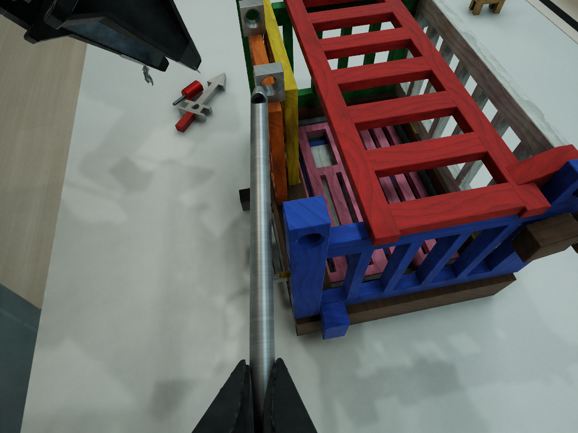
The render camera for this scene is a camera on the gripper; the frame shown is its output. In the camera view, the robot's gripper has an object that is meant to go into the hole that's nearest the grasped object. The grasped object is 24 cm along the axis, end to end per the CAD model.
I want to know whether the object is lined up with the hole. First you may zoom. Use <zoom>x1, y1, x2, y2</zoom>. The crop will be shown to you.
<zoom>200, 40, 300, 140</zoom>
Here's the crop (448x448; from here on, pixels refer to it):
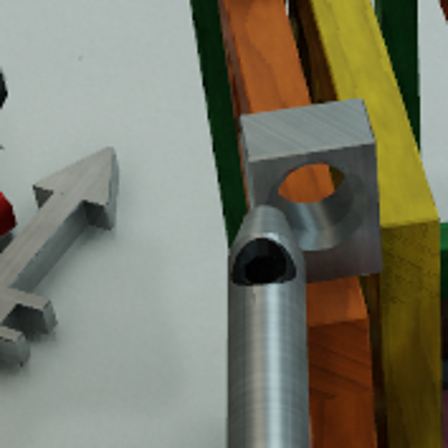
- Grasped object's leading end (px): (265, 221)
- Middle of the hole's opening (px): (317, 206)
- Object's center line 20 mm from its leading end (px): (267, 365)
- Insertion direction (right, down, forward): [-0.19, -0.83, 0.53]
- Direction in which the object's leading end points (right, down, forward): [-0.05, -0.89, 0.46]

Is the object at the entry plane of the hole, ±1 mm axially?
No
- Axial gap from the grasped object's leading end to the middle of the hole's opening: 7.4 mm
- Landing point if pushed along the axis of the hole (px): (255, 178)

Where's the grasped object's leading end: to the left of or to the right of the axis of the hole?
Left

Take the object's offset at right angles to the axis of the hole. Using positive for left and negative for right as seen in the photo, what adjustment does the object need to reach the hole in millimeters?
-5.8 mm

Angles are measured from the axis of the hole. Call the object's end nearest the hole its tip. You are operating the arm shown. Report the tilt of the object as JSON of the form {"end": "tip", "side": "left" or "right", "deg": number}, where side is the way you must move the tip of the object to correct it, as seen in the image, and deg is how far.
{"end": "tip", "side": "left", "deg": 9}

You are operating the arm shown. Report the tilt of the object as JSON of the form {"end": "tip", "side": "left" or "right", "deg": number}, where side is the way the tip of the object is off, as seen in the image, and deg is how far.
{"end": "tip", "side": "right", "deg": 9}

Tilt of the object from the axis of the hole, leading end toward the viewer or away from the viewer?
Toward

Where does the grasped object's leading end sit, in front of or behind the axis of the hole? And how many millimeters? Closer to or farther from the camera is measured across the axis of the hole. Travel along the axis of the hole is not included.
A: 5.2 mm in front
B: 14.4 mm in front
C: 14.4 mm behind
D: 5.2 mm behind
A

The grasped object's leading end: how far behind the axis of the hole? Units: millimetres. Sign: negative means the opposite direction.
-5.2
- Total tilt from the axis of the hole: 9 deg
